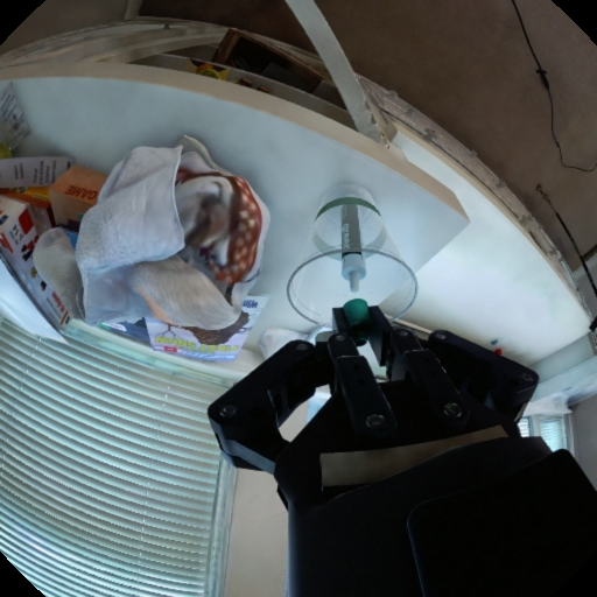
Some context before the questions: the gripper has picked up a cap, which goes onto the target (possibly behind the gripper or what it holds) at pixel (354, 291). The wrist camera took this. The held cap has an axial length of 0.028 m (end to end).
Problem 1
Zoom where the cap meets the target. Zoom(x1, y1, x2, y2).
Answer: zoom(290, 240, 410, 360)
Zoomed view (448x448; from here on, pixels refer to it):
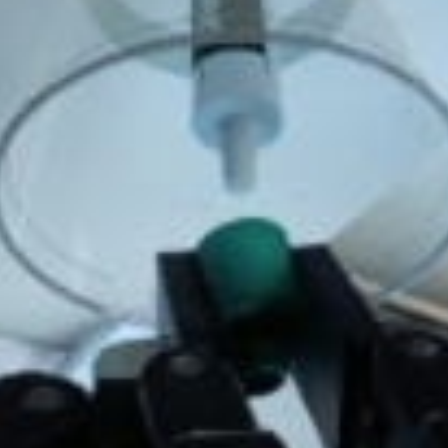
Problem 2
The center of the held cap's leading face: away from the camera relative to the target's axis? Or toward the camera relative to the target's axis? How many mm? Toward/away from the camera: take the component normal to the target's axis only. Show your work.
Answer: Leading end at (240, 249), target at (240, 191)
Gap along the axis ≈ 13.0 mm
Pushed straight on, it lands at (238, 189)
Its miss has a component of 1.5 px toward the camera
Scale that way ≈ 3.34 px/mm
Offset = 1.5 / 3.34 = 0.4 mm
Final answer: Toward, 0.4 mm
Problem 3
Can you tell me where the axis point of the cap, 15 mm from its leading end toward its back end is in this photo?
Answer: (249, 318)
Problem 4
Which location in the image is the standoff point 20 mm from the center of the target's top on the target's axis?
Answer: (243, 284)
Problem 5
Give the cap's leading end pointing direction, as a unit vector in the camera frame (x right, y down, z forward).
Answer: [0.03, -0.74, 0.67]
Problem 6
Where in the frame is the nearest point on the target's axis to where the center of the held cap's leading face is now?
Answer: (242, 250)
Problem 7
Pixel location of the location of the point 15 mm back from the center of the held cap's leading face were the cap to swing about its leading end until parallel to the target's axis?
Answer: (242, 323)
